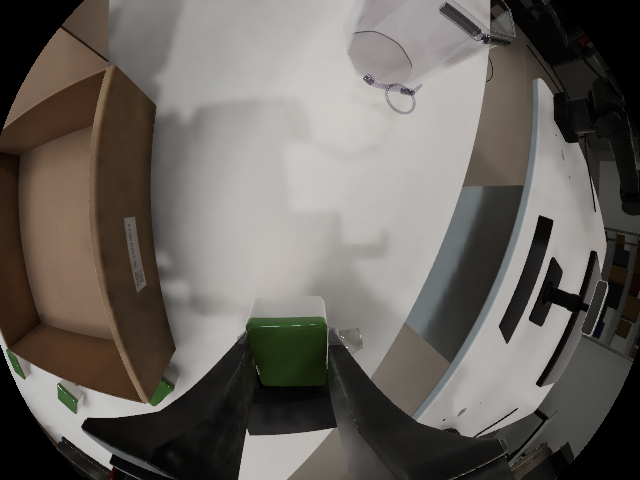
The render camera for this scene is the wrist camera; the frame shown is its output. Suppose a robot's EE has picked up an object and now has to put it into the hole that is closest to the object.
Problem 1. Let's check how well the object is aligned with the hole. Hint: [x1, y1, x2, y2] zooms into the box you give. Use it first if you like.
[220, 260, 410, 450]
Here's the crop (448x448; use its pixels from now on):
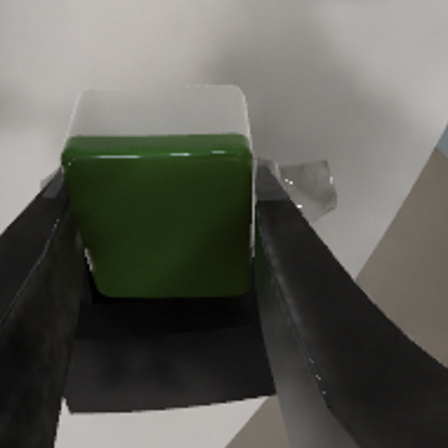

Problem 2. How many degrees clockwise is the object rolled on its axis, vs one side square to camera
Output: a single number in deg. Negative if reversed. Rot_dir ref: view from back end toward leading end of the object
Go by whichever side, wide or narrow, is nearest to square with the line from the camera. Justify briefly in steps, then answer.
Across its leading end, its midline runs from x=105, y=263 to x=245, y=261
Square to the camera, that would run from x=104, y=269 to x=244, y=254
So it's rolled about 7° clockwise
Answer: 7

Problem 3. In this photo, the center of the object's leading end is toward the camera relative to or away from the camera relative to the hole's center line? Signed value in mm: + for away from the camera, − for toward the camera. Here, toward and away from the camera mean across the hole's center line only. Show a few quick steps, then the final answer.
Leading end at x=174, y=263, hole at x=151, y=268
Gap along the axis ≈ 7.1 mm
Pushed straight in, it lands at x=176, y=285
Its miss has a component of 17.9 px toward the camera
Scale that way ≈ 2.74 px/mm
Offset = 17.9 / 2.74 = 6.5 mm
Answer: -6.5

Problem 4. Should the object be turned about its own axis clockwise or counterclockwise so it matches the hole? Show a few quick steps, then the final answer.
Across its leading end, its midline runs from x=105, y=263 to x=245, y=261
Matched to the hole, that would run from x=104, y=270 to x=244, y=254
So it's rolled about 8° clockwise
Answer: Counterclockwise

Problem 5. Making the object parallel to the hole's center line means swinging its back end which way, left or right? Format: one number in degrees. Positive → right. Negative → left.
2

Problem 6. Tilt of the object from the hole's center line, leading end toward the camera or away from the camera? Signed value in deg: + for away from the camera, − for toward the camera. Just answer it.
11

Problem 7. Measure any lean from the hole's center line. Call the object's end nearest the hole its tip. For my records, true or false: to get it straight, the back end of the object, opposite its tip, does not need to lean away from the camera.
False
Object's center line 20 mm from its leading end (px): x=166, y=206
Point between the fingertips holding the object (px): x=166, y=194
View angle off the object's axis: 37°
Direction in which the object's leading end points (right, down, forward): [0.01, 0.94, 0.35]
